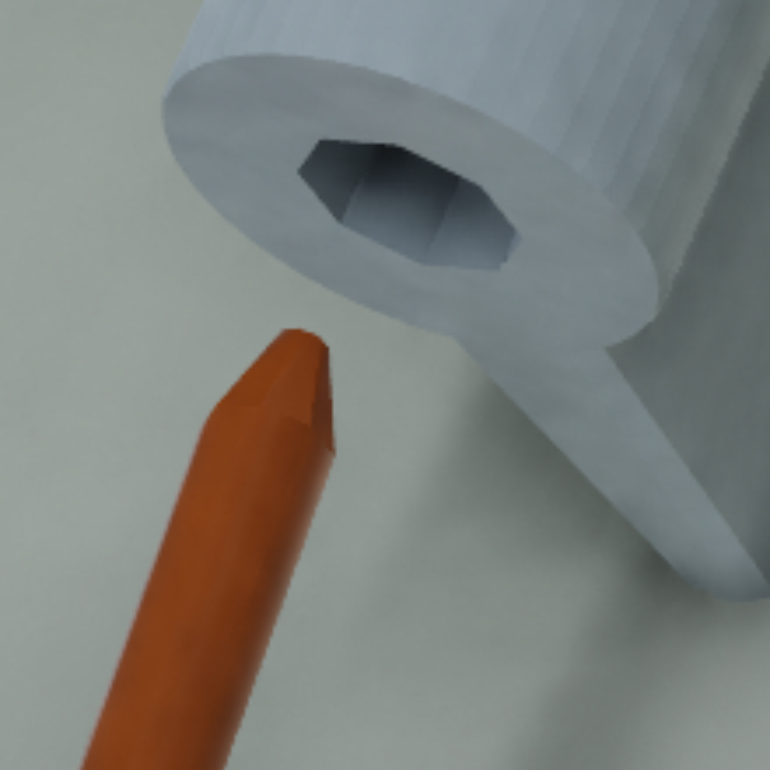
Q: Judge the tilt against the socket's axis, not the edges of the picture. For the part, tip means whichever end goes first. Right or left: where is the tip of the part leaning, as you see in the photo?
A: left
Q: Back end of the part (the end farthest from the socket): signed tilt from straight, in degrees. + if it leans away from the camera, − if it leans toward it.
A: -5°
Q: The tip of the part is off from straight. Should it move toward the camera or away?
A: toward
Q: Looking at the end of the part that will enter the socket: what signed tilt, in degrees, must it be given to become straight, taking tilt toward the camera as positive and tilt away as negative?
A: 5°
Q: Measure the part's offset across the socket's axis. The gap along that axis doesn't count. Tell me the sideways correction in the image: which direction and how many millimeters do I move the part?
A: Right, 2.1 mm
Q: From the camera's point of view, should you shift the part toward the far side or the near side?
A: The far side
